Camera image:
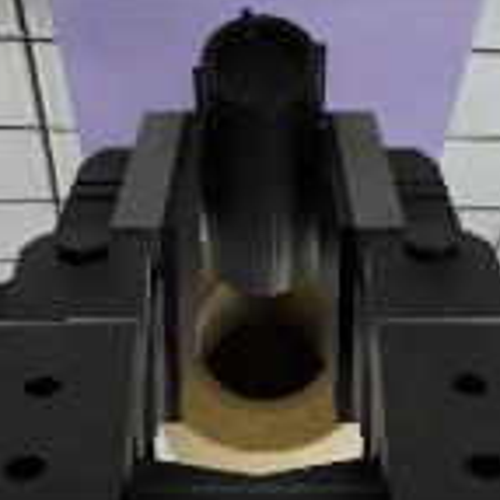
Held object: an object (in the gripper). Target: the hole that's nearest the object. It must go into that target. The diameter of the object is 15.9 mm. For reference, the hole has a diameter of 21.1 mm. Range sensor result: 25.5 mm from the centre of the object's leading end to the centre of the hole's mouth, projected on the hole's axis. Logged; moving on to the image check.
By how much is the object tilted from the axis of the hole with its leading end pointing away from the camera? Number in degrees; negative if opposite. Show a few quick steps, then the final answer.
If it were straight, the object would be seen about 25° from end-on
It's seen about 30° from end-on
Its back end leans 30 - 25 = 5° further from the camera, so its leading end points nearer to the camera
So: -5
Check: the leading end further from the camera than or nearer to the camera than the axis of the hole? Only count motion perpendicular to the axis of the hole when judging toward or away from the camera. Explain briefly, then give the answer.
Leading end at [261, 245], hole at [264, 333]
Gap along the axis ≈ 25.5 mm
Pushed straight in, it lands at [261, 315]
Its miss has a component of 18.0 px further from the camera
Scale that way ≈ 6.14 px/mm
Offset = 18.0 / 6.14 = 2.9 mm
So: Further
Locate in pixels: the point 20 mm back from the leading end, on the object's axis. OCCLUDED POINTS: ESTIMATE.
[260, 165]
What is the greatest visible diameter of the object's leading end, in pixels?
114 px
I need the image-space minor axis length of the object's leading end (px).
100 px
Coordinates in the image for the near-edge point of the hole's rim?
[264, 401]
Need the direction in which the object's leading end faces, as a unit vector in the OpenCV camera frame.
[-0.01, 0.63, 0.78]
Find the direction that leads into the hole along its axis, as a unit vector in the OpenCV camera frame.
[-0.01, 0.56, 0.83]
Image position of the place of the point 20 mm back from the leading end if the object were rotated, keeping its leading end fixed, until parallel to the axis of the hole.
[261, 177]
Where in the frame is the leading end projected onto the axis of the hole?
[265, 265]
